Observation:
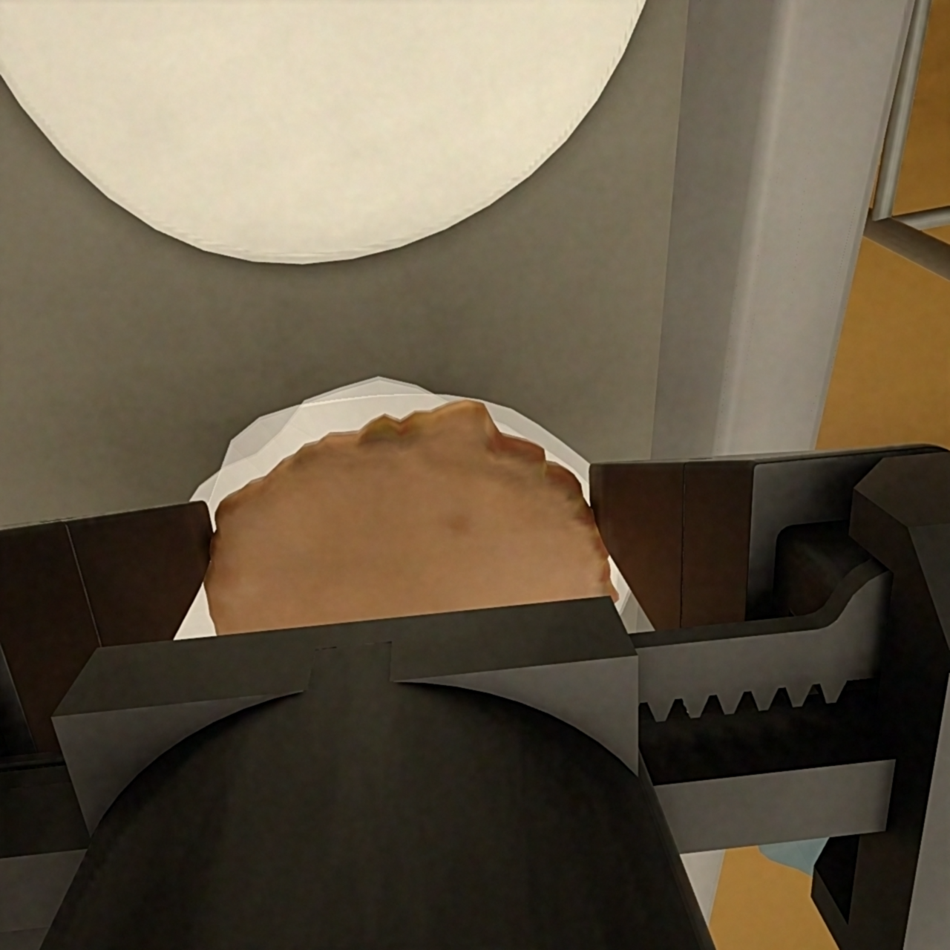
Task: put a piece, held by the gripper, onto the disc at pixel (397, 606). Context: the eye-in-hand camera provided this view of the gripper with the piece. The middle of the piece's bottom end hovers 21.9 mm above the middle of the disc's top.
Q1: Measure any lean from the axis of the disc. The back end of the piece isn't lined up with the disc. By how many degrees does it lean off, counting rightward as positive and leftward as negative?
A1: -6.3°

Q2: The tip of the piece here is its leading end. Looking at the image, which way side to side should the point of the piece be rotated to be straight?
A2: Left

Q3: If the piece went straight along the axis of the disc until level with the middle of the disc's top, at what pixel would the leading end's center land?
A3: [397, 525]

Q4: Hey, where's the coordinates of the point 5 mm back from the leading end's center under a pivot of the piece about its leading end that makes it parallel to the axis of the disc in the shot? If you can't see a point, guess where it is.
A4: [411, 597]

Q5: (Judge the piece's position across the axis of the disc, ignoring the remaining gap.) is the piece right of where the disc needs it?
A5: yes

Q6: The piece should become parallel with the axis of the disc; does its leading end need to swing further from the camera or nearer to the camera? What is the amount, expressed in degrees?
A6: Nearer, 1.2°

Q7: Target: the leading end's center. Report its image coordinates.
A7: [408, 582]

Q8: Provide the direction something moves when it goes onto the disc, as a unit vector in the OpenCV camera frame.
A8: [-0.19, -0.55, 0.81]

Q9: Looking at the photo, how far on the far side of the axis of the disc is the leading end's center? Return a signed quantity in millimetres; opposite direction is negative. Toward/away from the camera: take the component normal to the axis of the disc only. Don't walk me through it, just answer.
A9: -28

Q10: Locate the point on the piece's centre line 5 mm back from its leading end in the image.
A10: [408, 597]

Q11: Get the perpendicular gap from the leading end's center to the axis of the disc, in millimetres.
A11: 28 mm
